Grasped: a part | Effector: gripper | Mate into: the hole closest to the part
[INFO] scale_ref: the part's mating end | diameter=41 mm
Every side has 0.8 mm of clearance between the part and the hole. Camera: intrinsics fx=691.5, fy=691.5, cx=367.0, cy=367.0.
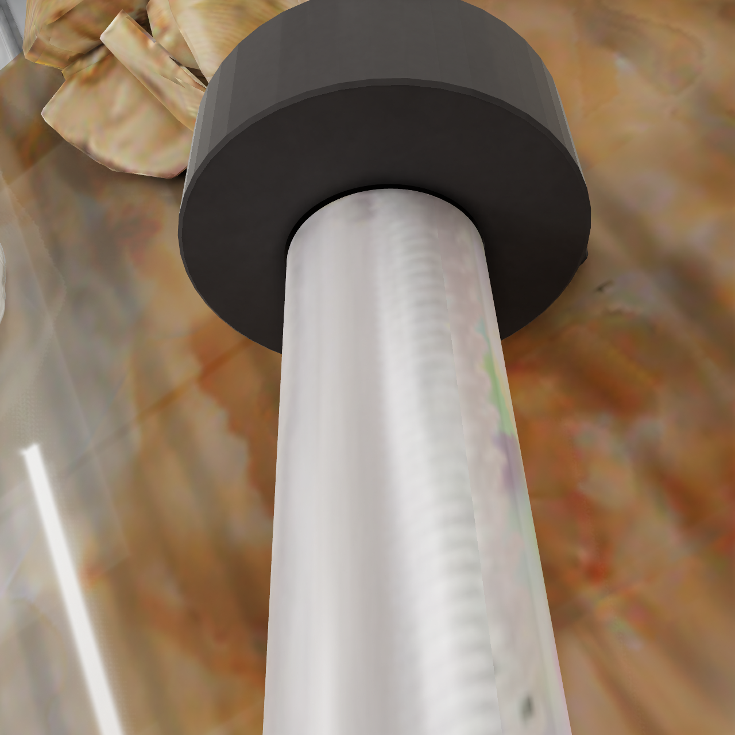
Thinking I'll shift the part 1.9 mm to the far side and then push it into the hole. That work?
Yes. It's already straight, so go ahead.
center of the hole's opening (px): x=384, y=261
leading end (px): x=385, y=262
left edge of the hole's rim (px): x=285, y=267
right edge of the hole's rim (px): x=484, y=255
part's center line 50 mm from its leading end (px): x=399, y=479
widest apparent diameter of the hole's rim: 201 px
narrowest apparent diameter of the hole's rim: 137 px
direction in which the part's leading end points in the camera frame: [-0.03, -0.82, 0.57]
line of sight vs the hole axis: 47.6 degrees
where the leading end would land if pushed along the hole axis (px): x=384, y=255
